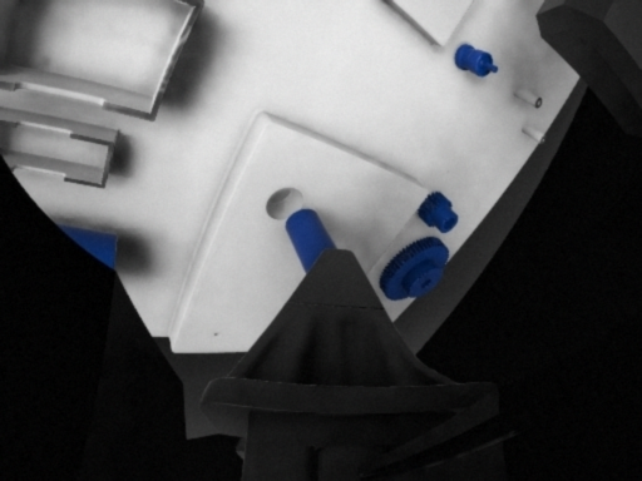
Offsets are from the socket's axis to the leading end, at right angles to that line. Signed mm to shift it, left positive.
2.4 mm
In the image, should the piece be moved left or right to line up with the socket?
Left
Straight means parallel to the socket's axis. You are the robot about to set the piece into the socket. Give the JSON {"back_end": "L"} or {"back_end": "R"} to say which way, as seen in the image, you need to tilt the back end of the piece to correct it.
{"back_end": "R"}
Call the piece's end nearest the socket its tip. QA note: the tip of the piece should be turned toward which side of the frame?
Left
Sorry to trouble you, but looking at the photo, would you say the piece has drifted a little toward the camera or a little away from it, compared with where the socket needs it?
away
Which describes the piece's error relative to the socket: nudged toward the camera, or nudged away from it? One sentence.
It's nudged away from the camera.
